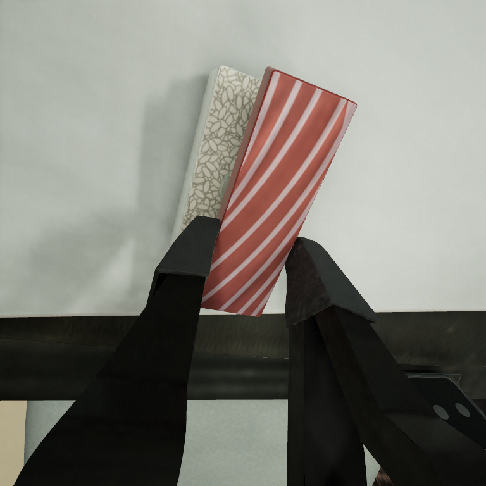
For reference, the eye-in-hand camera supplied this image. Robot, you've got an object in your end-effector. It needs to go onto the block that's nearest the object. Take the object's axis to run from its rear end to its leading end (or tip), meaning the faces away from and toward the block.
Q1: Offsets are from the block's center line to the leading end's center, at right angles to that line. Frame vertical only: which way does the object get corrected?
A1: Toward the top

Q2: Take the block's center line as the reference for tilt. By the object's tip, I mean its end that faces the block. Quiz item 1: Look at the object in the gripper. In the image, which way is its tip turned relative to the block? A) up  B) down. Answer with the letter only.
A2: A

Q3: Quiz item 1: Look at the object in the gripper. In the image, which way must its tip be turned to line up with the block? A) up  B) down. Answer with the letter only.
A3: B

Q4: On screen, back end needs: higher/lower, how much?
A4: Higher, 10°

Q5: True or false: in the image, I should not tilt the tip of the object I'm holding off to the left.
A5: False

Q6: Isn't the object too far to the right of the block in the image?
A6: Yes

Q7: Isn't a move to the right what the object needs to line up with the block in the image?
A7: No
